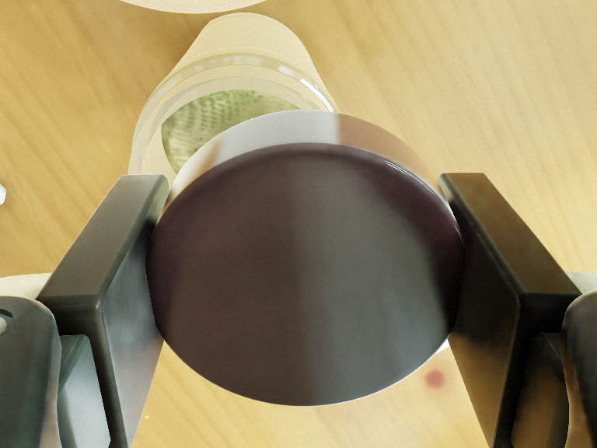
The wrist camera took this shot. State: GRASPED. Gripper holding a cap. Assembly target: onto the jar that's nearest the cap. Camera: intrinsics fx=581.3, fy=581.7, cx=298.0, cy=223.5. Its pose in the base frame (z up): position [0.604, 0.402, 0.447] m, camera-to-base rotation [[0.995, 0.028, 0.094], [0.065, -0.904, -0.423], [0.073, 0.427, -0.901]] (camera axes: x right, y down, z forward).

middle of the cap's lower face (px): (304, 247)
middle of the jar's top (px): (242, 189)
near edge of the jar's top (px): (231, 75)
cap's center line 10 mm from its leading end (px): (306, 286)
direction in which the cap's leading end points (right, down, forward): [-0.01, -0.51, 0.86]
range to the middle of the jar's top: 10.1 cm
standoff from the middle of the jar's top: 14.8 mm
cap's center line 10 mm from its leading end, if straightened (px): (310, 280)
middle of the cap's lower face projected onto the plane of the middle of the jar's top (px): (297, 208)
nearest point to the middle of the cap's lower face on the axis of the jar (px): (240, 226)

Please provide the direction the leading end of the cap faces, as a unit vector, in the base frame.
[0.06, 0.10, -0.99]

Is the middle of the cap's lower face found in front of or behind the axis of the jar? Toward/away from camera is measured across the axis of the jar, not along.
behind

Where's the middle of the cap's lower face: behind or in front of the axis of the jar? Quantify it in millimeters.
behind, 4.4 mm

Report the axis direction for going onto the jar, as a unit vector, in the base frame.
[0.00, 0.00, -1.00]

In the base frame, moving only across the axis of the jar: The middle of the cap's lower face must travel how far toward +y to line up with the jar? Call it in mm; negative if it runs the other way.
3.2

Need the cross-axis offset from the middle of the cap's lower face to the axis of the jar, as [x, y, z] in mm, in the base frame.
[-9.8, 3.2, 0.0]

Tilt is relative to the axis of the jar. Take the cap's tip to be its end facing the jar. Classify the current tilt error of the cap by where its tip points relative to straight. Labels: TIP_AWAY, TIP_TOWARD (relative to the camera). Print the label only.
TIP_TOWARD

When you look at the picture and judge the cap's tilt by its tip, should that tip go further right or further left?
The tip should go further left.

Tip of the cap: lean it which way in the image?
Left
